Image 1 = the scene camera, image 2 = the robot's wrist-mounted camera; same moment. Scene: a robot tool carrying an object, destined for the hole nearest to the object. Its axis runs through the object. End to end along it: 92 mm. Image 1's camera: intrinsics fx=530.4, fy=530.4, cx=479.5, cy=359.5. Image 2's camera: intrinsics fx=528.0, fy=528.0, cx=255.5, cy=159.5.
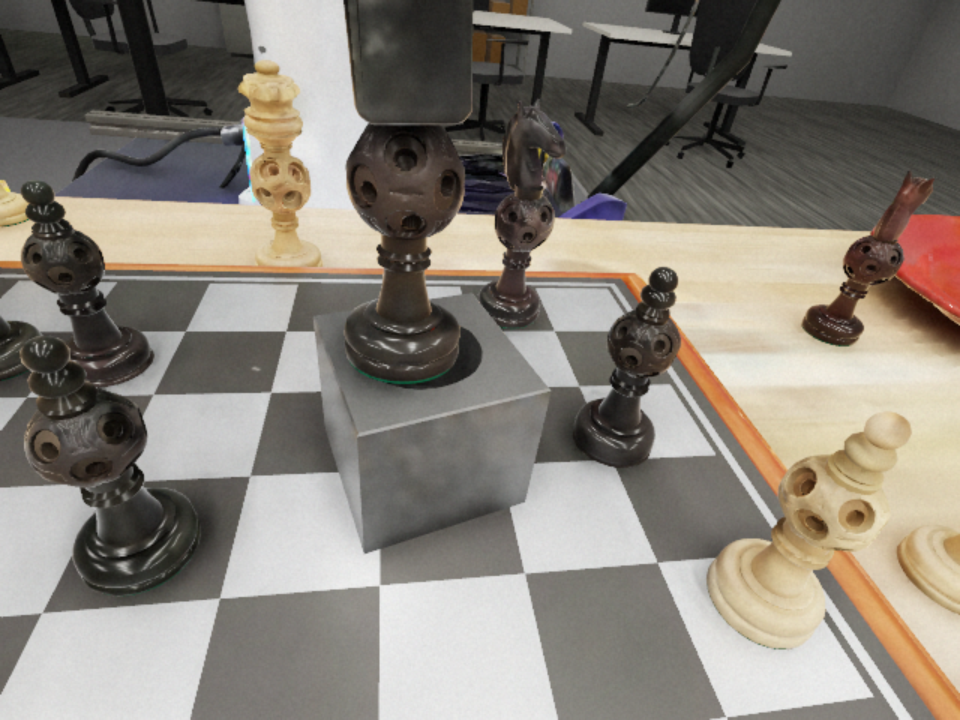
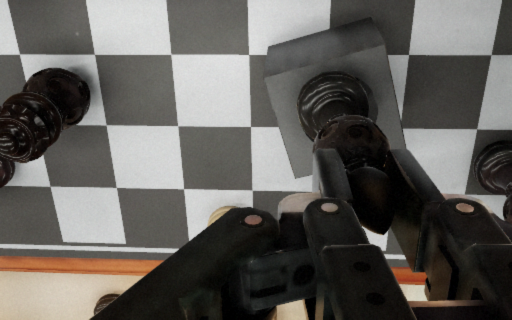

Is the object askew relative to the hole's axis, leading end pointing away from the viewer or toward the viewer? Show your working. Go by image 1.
Leading end at (401, 355)
50 mm back along its center line: (409, 159)
If it were straight, that would be at (403, 165)
The difference has a component of 7.2 px away from the viewer
At about 1.49 px/mm, that's 7.2 / 1.49 = 4.8 mm
Its tail end leans asin(4.8 / 50) = 6° that way, so its leading end points toward the viewer
Answer: Toward
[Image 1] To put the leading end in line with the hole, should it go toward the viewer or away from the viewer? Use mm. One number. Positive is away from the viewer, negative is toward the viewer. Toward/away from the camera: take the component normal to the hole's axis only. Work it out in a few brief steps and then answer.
Image 1: leading end at (401, 355), hole at (420, 349)
Image 2: leading end at (329, 102), hole at (338, 113)
Let g be the gap along the axis, d the offset away from image 1's camera, and s the offset to the right in image 1
s ≈ -5.0 mm
In image 1 it looks -1.8 mm out along the axis: 0.8 g + 0.59 d + 0.01 s = -1.8
In image 2 it looks -2.7 mm across the axis (right is positive): 0.96 d - 0.27 s = -2.7
Solving: g = 0.9 mm, d = -4.2 mm
Answer: 4.2
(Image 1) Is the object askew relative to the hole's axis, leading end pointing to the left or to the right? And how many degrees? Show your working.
Leading end at (401, 355)
50 mm back along its center line: (409, 159)
If it were straight, that would be at (403, 165)
The difference has a component of 5.5 px to the right
At about 4.73 px/mm, that's 5.5 / 4.73 = 1.2 mm
Its tail end leans asin(1.2 / 50) = 1° that way, so its leading end points to the left
Answer: Left, 1°
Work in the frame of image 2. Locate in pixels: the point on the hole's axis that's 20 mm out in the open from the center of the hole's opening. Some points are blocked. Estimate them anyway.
(341, 133)
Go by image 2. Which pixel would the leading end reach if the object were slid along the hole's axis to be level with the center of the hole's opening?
(329, 101)
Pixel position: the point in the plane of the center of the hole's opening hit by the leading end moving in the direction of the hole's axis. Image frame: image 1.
(401, 357)
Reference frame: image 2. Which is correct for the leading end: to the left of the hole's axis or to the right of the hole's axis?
Left
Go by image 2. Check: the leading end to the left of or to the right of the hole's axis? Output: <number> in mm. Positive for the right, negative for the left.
-2.8
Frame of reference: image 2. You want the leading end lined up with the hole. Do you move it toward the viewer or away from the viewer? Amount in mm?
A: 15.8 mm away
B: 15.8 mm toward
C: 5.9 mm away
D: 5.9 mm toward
C
